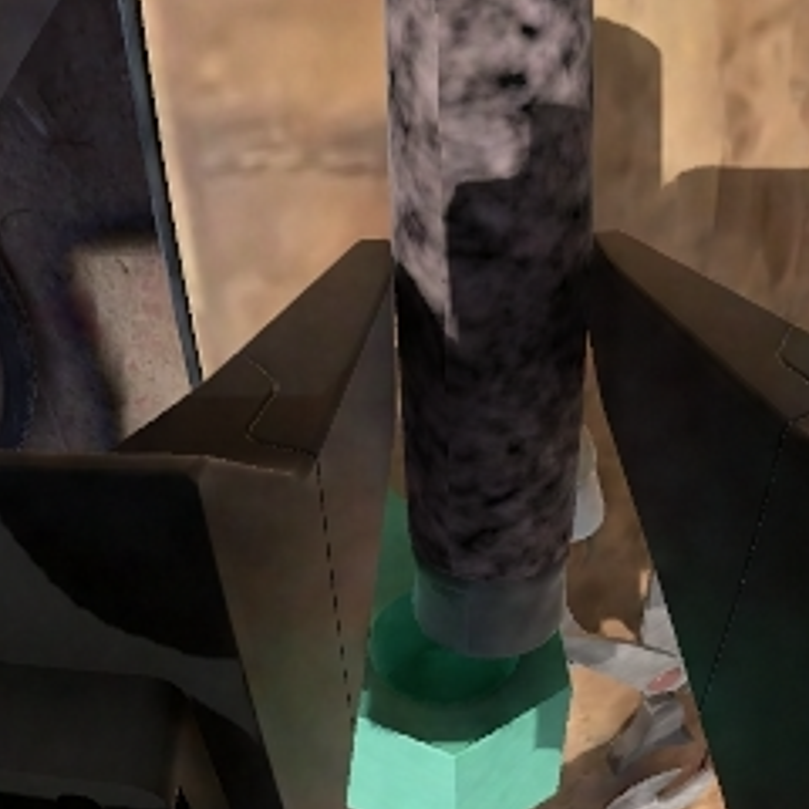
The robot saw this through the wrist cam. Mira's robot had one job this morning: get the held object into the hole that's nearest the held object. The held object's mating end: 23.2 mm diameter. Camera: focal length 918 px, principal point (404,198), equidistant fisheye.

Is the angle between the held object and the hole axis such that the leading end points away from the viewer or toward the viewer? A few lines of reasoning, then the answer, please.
If it were straight, the held object would be seen about 38° from end-on
It's seen about 47° from end-on
Its rear end leans 47 - 38 = 9° away from the viewer, so its leading end points toward the viewer
Answer: toward

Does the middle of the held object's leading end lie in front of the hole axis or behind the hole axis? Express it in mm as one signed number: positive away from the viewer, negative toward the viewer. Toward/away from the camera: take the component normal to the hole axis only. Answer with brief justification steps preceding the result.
Leading end at (489,609), hole at (444,642)
Gap along the axis ≈ 8.3 mm
Pushed straight in, it lands at (488,642)
Its miss has a component of 0.7 px toward the viewer
Scale that way ≈ 5.05 px/mm
Offset = 0.7 / 5.05 = 0.1 mm
Answer: -0.1
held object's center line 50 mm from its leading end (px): (490,305)
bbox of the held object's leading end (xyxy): [413, 561, 565, 663]
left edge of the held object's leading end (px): (412,610)
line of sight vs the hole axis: 36 degrees
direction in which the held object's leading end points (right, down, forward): [0.04, 0.95, 0.30]
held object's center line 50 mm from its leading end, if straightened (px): (491,336)
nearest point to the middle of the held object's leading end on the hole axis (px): (443,610)
